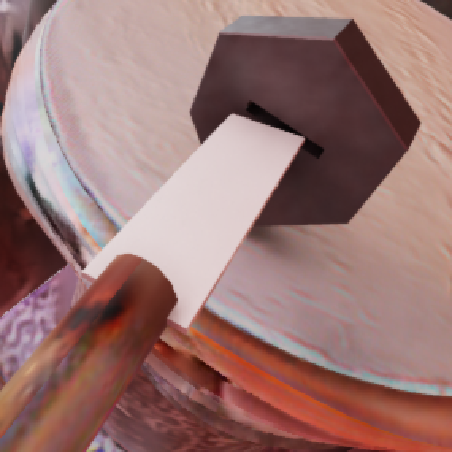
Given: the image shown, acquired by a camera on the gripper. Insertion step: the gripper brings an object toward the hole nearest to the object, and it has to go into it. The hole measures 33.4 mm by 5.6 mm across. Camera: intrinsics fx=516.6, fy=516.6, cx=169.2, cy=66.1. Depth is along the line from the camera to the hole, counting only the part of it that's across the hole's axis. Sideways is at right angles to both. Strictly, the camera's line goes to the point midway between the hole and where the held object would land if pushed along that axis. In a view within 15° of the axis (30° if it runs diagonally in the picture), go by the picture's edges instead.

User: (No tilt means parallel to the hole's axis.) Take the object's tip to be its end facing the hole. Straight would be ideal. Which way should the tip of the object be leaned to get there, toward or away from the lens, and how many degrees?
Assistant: Toward the lens, 7°

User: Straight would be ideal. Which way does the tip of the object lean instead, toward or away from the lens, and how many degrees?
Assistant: Away from the lens, 7°

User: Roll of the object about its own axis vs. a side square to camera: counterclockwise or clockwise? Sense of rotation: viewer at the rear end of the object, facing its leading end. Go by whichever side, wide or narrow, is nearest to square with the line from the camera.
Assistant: counterclockwise

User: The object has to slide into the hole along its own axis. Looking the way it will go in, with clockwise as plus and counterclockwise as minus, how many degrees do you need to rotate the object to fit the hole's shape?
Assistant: +15°

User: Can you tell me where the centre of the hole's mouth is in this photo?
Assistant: (283, 128)

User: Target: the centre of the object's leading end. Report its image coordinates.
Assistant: (266, 127)

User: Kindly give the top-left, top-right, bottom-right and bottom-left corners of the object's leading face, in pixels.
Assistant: (231, 113), (305, 138), (304, 142), (230, 117)

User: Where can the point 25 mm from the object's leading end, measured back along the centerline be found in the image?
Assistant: (242, 159)

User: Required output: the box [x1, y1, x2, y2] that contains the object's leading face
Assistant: [230, 113, 305, 142]

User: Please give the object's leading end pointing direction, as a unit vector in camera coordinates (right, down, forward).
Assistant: [0.49, -0.36, 0.79]

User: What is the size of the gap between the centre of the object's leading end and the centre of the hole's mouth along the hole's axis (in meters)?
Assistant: 0.0031 m

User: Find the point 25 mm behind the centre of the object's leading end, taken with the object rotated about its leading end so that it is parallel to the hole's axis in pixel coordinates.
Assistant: (234, 162)

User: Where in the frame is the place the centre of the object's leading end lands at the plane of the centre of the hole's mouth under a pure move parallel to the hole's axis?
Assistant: (270, 123)
